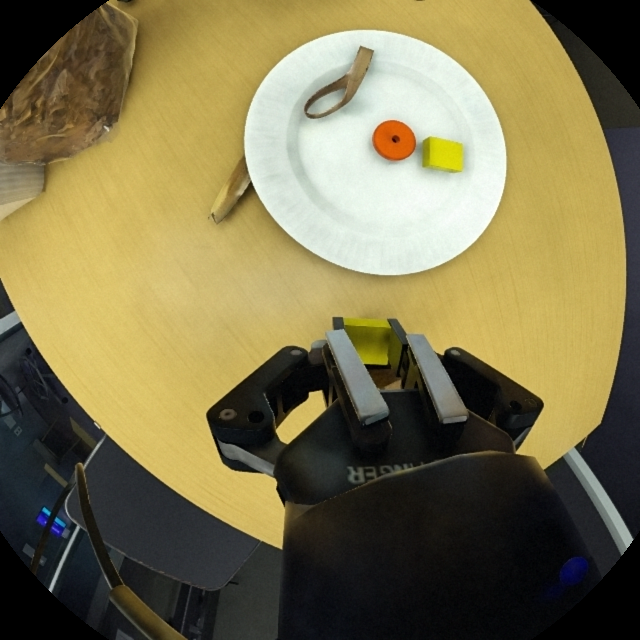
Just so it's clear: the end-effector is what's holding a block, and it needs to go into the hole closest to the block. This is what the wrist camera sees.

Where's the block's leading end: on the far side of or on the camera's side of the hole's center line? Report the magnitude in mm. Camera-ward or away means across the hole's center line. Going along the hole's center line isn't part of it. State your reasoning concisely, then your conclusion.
Leading end at (362, 359), hole at (372, 363)
Gap along the axis ≈ 5.4 mm
Pushed straight in, it lands at (362, 366)
Its miss has a component of 3.3 px towards the camera
Scale that way ≈ 0.79 px/mm
Offset = 3.3 / 0.79 = 4.2 mm
Answer: Camera's side, 4.2 mm

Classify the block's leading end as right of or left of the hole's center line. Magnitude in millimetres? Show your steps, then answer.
Leading end at (362, 359), hole at (372, 363)
Gap along the axis ≈ 5.4 mm
Pushed straight in, it lands at (362, 366)
Its miss has a component of 9.5 px left
Scale that way ≈ 1.45 px/mm
Offset = 9.5 / 1.45 = 6.6 mm
Answer: Left, 6.6 mm

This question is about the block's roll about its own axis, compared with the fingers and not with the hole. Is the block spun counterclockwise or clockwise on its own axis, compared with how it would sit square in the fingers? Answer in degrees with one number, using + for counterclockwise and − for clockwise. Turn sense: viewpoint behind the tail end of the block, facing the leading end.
-6

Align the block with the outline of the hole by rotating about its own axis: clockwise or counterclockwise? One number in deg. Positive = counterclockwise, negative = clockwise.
6
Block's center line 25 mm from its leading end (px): (366, 325)
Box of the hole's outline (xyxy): [347, 358, 397, 369]
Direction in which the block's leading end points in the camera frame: [-0.02, 0.92, 0.39]
